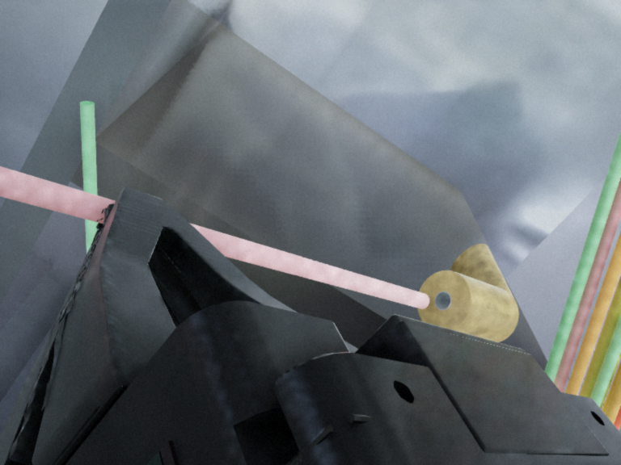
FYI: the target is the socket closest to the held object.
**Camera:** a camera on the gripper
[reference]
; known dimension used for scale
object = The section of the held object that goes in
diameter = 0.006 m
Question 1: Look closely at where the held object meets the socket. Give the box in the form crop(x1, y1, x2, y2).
crop(360, 260, 470, 370)
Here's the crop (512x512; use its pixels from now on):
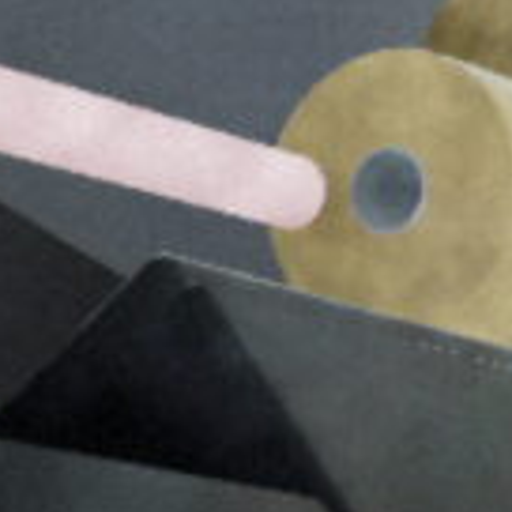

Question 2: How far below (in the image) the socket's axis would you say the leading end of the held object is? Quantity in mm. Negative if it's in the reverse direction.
2.3

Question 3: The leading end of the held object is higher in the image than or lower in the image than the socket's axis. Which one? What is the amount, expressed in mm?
lower, 2.3 mm

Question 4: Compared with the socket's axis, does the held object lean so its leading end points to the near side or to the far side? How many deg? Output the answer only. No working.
0°

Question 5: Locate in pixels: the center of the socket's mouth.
(387, 190)

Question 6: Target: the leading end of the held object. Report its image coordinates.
(293, 192)

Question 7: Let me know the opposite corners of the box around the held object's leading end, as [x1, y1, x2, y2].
[262, 156, 324, 228]

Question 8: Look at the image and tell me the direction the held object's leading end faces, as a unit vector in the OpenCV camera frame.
[0.68, 0.24, 0.69]

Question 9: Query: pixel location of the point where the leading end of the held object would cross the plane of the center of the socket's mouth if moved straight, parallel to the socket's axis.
(364, 212)
